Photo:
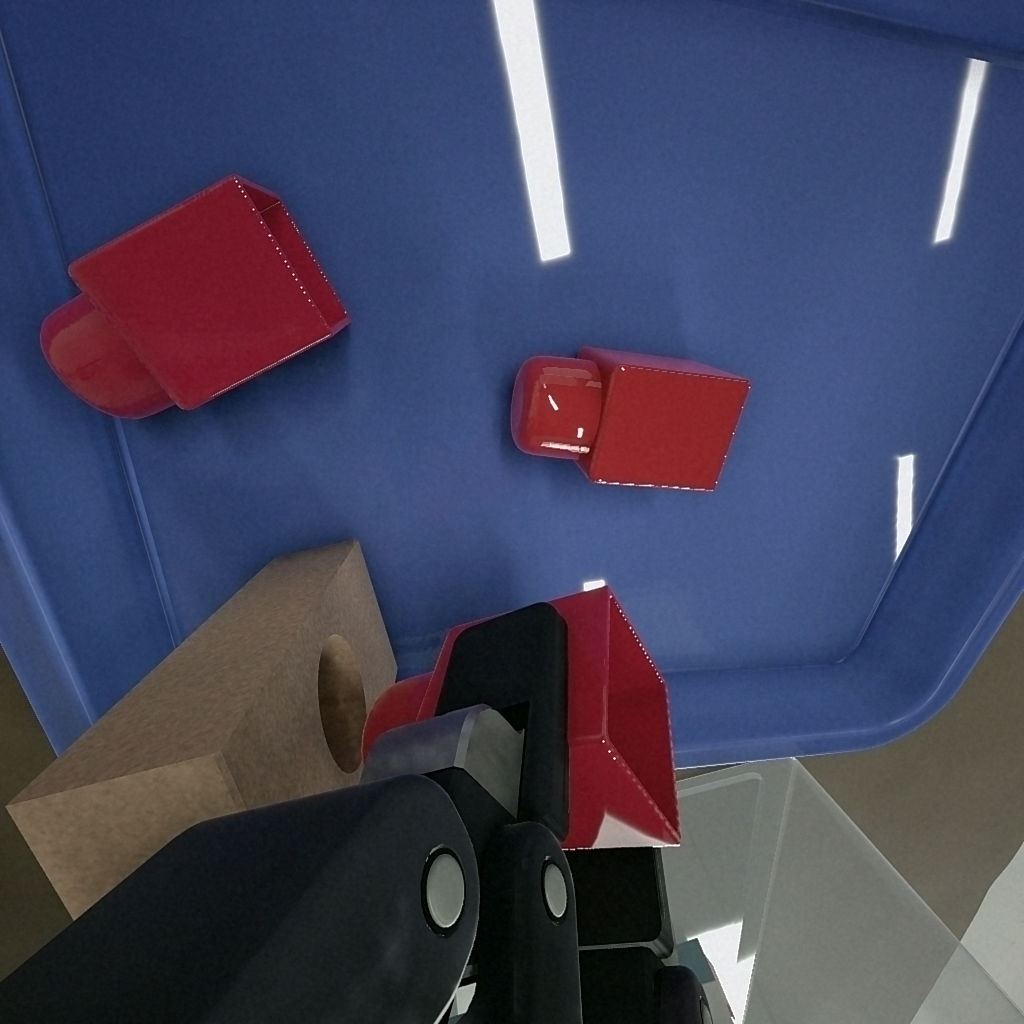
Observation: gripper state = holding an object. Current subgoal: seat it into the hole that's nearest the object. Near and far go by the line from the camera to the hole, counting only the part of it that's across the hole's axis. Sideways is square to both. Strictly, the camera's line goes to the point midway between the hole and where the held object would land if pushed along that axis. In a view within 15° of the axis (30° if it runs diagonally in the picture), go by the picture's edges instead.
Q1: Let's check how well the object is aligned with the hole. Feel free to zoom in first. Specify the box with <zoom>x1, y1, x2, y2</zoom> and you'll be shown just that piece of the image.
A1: <zoom>170, 424, 770, 1024</zoom>
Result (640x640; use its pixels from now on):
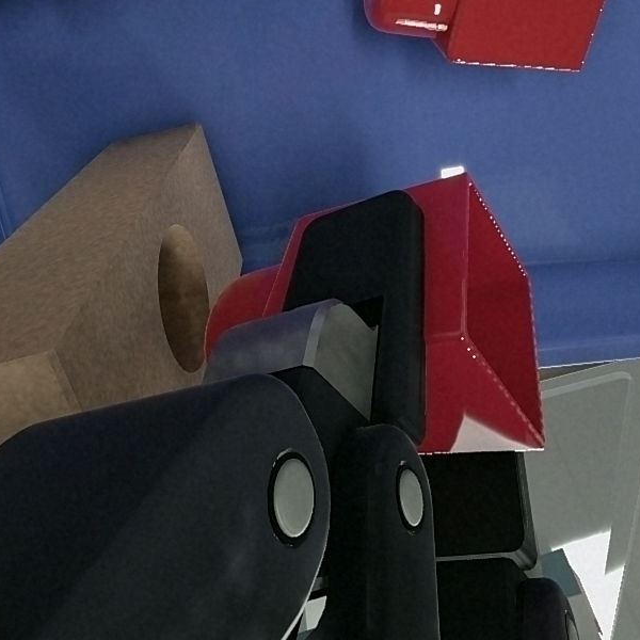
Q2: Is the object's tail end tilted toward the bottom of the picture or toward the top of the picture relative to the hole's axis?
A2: Down
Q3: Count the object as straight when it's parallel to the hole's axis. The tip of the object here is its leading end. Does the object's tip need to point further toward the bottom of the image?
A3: Yes
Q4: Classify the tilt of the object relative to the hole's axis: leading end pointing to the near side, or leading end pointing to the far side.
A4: Far side
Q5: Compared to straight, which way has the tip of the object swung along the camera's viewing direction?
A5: Away from the camera
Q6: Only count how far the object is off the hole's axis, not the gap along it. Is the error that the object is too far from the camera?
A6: No
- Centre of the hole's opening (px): x=186, y=295
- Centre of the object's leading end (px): x=241, y=342
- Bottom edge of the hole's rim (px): x=195, y=372
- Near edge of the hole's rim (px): x=158, y=297
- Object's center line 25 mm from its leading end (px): x=341, y=326
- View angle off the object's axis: 47°
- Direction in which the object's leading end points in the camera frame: [-0.85, 0.32, 0.41]
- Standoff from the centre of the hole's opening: 12.0 mm
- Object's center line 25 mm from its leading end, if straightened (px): x=358, y=312
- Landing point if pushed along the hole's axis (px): x=184, y=357
